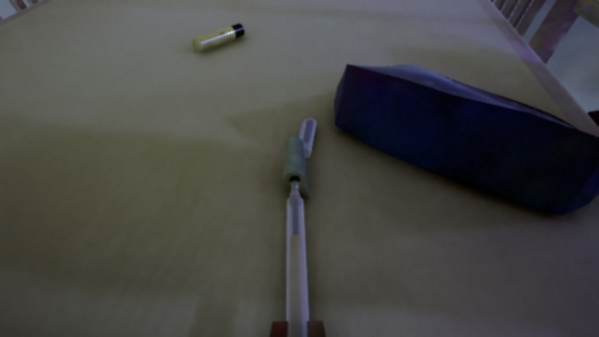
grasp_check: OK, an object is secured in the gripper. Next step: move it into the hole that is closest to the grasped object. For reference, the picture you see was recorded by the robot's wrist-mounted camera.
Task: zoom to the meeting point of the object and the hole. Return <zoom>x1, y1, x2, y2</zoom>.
<zoom>250, 160, 350, 260</zoom>
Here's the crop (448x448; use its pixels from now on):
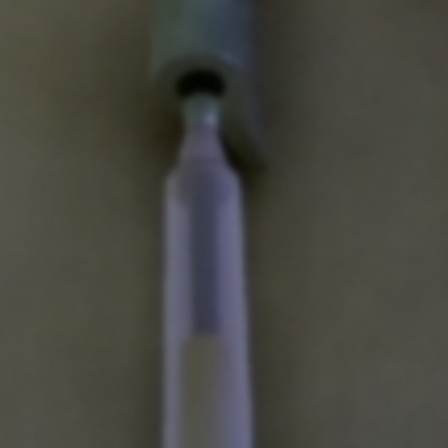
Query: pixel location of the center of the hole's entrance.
(200,86)
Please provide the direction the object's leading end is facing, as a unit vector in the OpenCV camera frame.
[-0.03, -0.66, 0.75]
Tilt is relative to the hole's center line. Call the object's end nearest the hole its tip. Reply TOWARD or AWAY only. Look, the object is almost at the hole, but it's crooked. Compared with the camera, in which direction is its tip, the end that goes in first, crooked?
AWAY
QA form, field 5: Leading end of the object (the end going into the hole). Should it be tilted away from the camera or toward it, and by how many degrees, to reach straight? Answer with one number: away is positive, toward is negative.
-3°
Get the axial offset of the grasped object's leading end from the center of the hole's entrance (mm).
2 mm
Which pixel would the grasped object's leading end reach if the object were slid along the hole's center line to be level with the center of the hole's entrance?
(200,95)
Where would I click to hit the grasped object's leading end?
(200,105)
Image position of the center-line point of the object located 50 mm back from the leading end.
(207,390)
